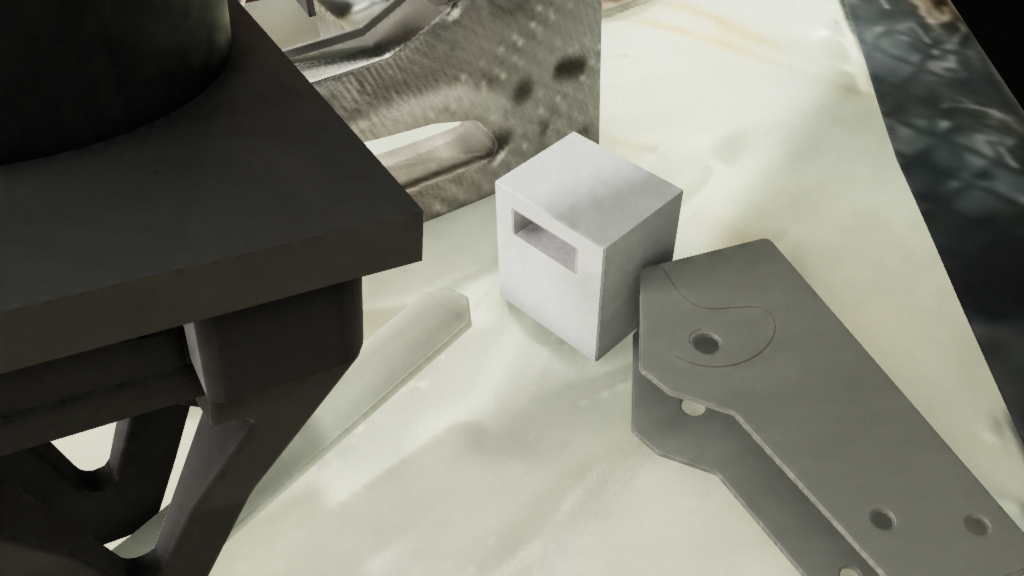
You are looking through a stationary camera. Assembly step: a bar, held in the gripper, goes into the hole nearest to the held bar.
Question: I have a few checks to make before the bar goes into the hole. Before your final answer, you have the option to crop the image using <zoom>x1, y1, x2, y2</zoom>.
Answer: <zoom>290, 110, 670, 490</zoom>
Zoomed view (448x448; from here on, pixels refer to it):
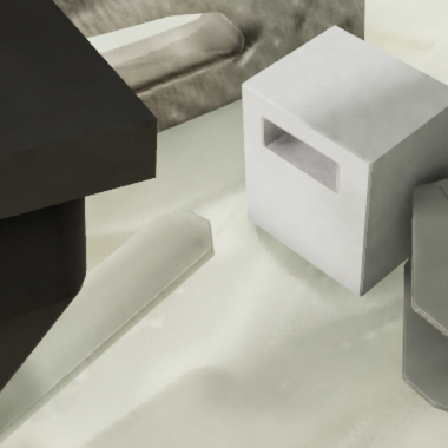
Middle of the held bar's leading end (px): (203, 218)
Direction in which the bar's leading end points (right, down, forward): [0.70, -0.61, 0.38]
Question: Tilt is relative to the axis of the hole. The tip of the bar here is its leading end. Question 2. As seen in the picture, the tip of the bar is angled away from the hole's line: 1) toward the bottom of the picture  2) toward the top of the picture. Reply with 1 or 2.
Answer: 2
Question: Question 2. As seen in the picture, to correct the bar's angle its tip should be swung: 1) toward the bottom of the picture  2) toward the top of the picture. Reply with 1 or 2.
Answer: 1
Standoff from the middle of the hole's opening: 28 mm
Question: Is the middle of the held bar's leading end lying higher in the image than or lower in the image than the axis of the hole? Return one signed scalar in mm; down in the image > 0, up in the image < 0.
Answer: -1
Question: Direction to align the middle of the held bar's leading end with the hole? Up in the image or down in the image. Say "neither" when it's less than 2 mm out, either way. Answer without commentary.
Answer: neither
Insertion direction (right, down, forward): [0.71, -0.51, 0.49]
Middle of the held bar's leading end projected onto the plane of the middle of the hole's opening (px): (304, 147)
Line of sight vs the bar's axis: 71 degrees
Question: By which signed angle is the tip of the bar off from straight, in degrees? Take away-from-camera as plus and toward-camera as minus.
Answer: -7°
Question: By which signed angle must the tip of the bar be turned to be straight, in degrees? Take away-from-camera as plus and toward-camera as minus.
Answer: +7°
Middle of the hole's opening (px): (299, 154)
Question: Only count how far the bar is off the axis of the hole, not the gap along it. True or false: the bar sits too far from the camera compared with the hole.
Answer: False
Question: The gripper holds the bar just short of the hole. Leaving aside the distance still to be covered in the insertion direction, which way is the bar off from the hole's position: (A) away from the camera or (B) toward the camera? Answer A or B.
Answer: B
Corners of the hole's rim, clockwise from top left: (263, 117), (337, 163), (335, 191), (264, 145)
